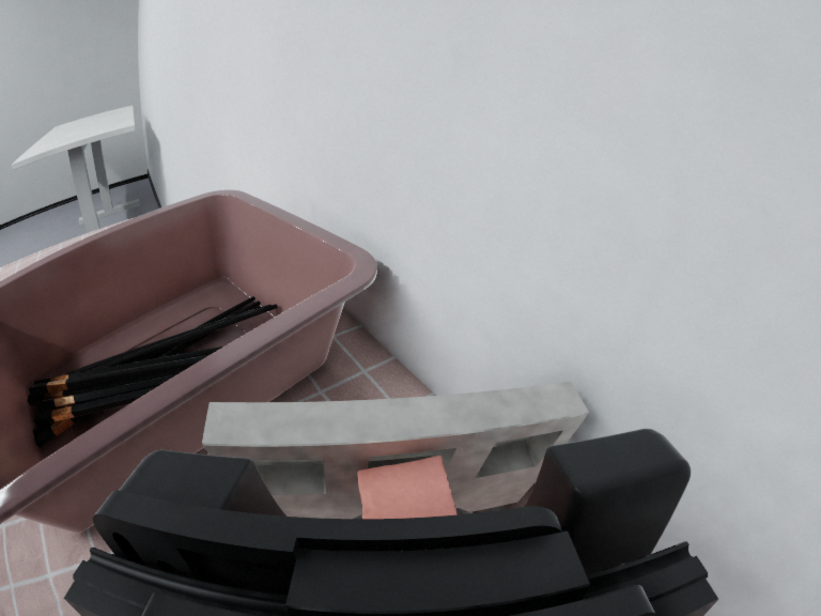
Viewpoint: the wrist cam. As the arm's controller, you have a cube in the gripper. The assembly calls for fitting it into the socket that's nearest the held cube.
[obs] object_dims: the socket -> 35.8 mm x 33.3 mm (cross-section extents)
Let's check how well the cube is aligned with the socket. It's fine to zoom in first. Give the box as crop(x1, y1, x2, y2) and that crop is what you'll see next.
crop(300, 406, 510, 616)
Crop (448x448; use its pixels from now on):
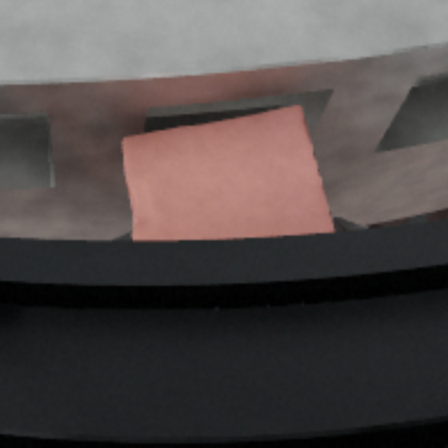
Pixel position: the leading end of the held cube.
(219,157)
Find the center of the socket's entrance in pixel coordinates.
(231,140)
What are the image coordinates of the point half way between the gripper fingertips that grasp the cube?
(237,241)
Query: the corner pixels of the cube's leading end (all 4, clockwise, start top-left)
(120,134), (300,101), (303,173), (148,202)
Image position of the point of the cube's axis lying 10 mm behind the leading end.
(227,200)
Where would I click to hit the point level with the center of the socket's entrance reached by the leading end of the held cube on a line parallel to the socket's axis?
(216,142)
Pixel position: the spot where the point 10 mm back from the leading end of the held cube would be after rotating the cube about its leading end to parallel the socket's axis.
(228,201)
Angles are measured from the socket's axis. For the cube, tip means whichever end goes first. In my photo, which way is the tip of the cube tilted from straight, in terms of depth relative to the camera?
Away from the camera
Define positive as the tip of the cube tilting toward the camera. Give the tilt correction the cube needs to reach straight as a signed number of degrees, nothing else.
3
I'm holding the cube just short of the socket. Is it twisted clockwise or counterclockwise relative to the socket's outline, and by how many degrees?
Counterclockwise, 13 degrees.
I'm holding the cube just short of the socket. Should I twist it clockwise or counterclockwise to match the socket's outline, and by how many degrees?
Clockwise, 13 degrees.
